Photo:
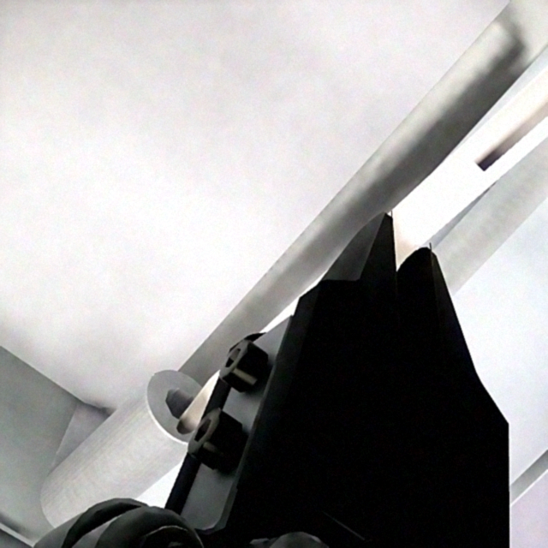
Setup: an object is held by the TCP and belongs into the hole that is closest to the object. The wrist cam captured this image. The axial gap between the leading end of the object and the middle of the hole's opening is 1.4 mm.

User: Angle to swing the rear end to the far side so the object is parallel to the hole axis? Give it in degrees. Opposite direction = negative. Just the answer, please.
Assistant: 0
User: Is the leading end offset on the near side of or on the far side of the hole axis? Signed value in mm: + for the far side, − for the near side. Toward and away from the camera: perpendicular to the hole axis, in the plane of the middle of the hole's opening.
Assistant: -7
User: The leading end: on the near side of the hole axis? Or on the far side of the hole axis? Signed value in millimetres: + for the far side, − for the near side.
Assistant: -7
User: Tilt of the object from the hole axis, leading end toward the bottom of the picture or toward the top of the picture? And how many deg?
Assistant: down, 1°
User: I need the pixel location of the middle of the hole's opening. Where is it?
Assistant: (182, 405)
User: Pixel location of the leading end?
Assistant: (181, 429)
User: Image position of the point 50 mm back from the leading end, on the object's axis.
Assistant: (337, 289)
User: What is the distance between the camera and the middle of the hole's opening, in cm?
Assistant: 14.5 cm
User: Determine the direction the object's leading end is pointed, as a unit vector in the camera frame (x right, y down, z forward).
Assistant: [-0.64, 0.63, 0.44]
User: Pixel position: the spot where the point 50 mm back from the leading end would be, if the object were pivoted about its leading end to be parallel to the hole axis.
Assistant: (340, 292)
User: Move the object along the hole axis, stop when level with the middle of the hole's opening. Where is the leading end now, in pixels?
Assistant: (177, 432)
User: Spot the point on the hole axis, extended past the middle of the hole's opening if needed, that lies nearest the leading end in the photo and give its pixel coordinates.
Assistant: (186, 402)
